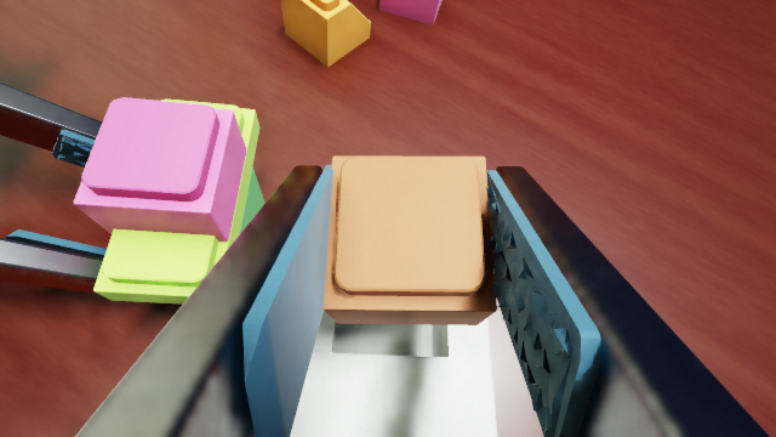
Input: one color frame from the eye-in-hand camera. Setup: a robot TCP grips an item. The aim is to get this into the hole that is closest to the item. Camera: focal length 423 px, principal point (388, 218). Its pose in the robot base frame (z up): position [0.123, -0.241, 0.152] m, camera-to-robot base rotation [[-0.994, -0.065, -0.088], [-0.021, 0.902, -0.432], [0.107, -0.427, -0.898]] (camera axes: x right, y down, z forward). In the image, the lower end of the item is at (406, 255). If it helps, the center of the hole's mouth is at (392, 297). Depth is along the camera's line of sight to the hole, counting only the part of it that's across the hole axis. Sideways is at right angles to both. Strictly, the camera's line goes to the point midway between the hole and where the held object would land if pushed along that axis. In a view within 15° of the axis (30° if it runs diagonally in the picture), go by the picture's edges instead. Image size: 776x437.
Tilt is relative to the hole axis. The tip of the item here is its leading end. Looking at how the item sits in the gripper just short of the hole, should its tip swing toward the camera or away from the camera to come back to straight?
Its tip should swing 6.9° toward the camera.

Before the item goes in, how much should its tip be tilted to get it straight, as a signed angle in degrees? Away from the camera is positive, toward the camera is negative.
-6.9°

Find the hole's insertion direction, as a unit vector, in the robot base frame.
[0.00, 0.00, -1.00]

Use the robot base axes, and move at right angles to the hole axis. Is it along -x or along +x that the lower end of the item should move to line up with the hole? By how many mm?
-x, 0.8 mm

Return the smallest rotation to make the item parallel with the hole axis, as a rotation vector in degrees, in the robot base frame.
[4, -8, 0]

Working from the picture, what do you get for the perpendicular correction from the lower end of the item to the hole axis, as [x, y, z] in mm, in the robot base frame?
[-0.8, 0.2, 0.0]

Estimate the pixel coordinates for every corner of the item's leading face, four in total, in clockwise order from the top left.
(343, 193), (470, 194), (479, 325), (335, 323)

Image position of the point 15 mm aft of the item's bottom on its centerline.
(408, 234)

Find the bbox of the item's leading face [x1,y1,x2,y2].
[335, 193, 479, 325]

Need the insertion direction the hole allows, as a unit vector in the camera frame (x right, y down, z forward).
[-0.11, 0.43, 0.90]

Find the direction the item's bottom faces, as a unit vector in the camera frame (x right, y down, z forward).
[0.03, 0.36, 0.93]

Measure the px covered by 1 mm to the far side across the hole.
3.1

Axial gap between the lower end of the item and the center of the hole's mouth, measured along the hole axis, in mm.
36.9 mm

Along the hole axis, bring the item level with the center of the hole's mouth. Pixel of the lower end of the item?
(389, 296)
